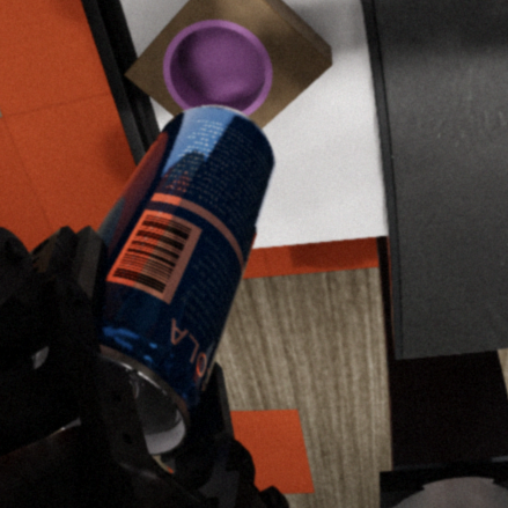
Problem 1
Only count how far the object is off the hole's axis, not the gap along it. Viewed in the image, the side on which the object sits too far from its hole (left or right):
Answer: Right

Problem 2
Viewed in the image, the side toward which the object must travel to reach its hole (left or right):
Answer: Left

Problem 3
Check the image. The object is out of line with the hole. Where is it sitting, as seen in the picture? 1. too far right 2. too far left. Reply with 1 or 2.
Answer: 1

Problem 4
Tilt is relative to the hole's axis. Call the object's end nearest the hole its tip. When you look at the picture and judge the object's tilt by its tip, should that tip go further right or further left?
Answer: The tip should go further left.

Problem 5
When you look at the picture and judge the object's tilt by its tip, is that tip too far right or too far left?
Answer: The tip is too far right.

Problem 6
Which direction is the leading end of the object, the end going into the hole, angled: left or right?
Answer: right

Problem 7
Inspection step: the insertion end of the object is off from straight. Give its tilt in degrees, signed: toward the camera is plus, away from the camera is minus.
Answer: 6°

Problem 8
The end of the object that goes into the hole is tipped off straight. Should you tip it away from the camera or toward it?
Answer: away
